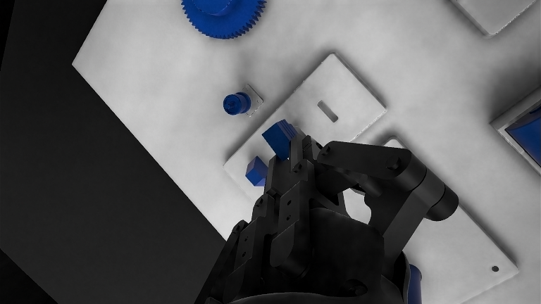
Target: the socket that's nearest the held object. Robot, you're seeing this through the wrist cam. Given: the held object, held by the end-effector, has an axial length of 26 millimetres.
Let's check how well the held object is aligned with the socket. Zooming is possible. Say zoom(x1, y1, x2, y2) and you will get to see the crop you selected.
zoom(250, 100, 350, 200)
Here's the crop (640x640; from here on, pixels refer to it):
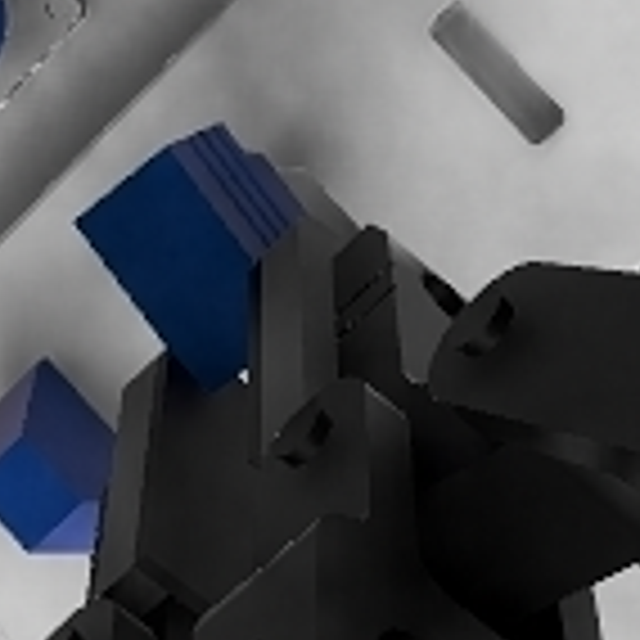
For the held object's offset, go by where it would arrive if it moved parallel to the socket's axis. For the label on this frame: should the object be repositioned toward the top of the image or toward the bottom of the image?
Bottom
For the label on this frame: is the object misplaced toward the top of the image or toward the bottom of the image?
Top
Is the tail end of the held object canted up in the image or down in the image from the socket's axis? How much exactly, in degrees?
0.7° up
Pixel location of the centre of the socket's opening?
(308, 239)
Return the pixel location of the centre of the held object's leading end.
(269, 223)
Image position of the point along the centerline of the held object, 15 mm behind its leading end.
(223, 251)
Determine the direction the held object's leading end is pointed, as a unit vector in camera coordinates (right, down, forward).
[0.36, -0.22, 0.91]
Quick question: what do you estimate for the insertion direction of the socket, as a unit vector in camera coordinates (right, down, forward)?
[0.36, -0.24, 0.90]
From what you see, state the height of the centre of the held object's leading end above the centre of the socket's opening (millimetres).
8.3
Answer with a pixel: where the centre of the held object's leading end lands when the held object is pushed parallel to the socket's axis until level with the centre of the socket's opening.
(292, 209)
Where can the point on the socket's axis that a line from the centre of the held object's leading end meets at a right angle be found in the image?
(285, 255)
